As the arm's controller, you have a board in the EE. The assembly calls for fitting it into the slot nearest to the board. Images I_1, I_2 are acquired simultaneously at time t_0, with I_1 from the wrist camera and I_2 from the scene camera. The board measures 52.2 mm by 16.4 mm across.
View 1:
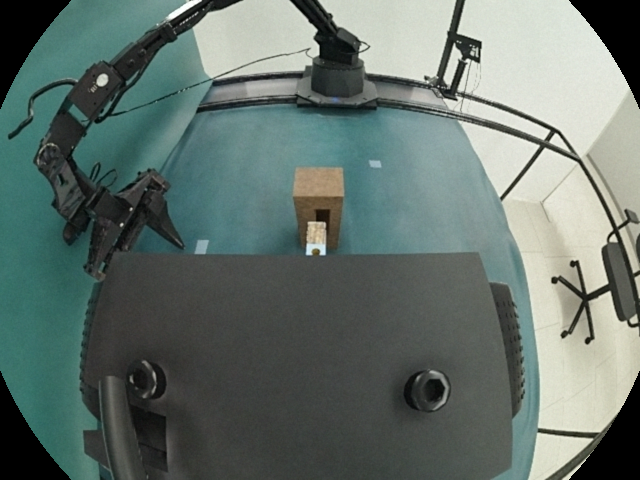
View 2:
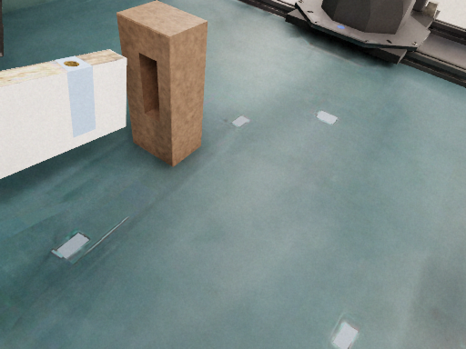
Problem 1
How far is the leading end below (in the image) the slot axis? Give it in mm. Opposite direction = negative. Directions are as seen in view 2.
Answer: -9.8
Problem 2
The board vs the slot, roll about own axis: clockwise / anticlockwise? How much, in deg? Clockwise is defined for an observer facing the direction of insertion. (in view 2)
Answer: Clockwise, 1°
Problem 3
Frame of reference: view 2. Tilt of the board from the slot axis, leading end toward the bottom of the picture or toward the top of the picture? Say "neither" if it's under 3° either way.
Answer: Down
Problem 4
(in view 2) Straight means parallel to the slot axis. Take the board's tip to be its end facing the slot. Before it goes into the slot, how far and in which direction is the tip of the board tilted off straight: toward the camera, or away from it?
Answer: 6° away from the camera
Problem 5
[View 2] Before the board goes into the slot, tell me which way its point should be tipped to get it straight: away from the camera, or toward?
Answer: Toward
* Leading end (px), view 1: [316, 238]
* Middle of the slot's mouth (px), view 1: [322, 222]
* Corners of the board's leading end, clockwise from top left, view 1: [308, 222], [325, 222], [324, 252], [309, 252]
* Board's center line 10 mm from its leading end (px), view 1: [316, 246]
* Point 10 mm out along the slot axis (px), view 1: [322, 230]
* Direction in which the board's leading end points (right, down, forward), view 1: [0.02, -0.80, 0.60]
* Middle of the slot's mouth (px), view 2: [150, 89]
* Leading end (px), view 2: [118, 90]
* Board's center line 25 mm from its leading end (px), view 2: [87, 99]
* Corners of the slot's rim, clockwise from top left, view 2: [138, 52], [156, 61], [160, 122], [144, 113]
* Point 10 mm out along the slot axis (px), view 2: [140, 94]
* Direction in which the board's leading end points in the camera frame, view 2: [0.55, -0.43, 0.72]
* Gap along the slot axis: 25.2 mm
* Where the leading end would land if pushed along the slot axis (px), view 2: [144, 77]
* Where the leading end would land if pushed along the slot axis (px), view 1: [317, 218]
